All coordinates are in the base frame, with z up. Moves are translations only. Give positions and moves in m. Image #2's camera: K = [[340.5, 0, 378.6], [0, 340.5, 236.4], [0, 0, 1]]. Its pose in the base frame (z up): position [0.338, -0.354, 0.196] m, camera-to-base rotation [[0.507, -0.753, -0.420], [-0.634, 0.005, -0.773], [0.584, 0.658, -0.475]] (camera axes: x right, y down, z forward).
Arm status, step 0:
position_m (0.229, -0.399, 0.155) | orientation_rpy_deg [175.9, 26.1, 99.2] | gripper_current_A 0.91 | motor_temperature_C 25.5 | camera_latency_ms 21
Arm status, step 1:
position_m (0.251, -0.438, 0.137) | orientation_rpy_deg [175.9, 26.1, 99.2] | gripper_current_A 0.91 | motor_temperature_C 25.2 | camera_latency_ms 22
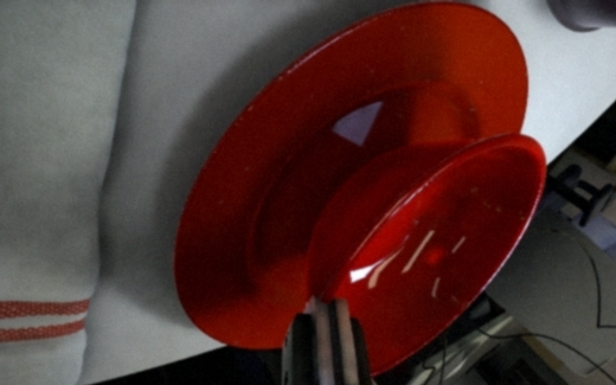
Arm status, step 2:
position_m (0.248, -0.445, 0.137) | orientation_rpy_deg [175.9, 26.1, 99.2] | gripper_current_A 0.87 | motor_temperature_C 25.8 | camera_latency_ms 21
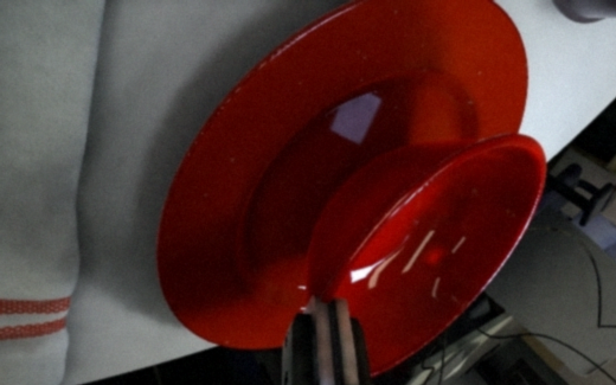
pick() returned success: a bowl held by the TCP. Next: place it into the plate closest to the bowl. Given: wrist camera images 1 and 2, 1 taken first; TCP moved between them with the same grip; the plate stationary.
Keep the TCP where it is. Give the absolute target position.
(0.248, -0.445, 0.137)
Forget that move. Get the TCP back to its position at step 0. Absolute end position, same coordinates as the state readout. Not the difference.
(0.229, -0.399, 0.155)
